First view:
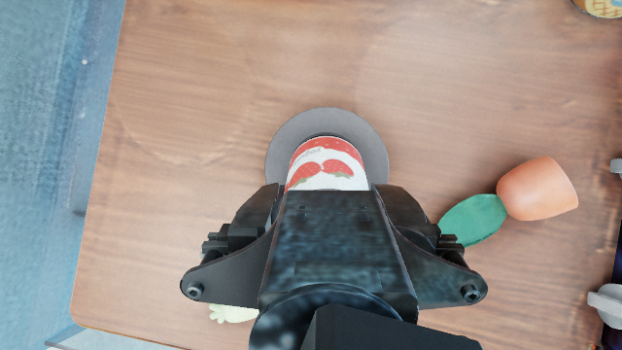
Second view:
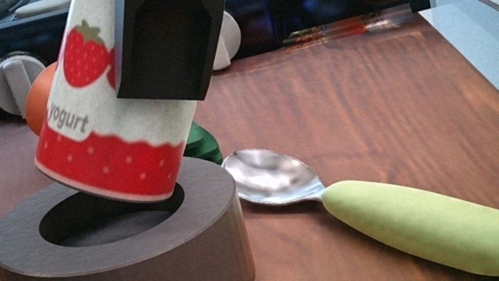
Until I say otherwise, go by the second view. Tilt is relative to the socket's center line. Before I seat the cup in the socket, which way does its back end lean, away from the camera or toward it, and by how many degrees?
Away from the camera, by 5 degrees.
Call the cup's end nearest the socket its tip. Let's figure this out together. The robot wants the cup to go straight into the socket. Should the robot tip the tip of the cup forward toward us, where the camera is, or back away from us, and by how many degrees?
Back away from us, 5 degrees.
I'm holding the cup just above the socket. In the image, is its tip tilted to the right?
No
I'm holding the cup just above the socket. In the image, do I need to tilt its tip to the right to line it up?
Yes
